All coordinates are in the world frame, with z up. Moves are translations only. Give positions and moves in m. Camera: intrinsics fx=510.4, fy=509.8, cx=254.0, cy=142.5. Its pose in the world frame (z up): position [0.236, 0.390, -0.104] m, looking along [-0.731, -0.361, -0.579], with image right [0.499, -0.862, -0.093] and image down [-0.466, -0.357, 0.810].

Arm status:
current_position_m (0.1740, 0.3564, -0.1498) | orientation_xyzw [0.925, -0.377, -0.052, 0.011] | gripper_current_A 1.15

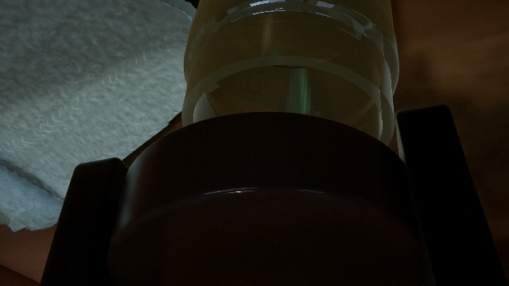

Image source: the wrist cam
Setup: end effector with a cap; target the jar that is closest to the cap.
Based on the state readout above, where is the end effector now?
(0.1740, 0.3564, -0.1498)

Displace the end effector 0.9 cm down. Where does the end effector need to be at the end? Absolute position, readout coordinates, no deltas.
(0.1740, 0.3564, -0.1588)

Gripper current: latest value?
1.15 A

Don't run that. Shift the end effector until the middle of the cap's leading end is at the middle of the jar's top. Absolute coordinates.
(0.1710, 0.3523, -0.1687)
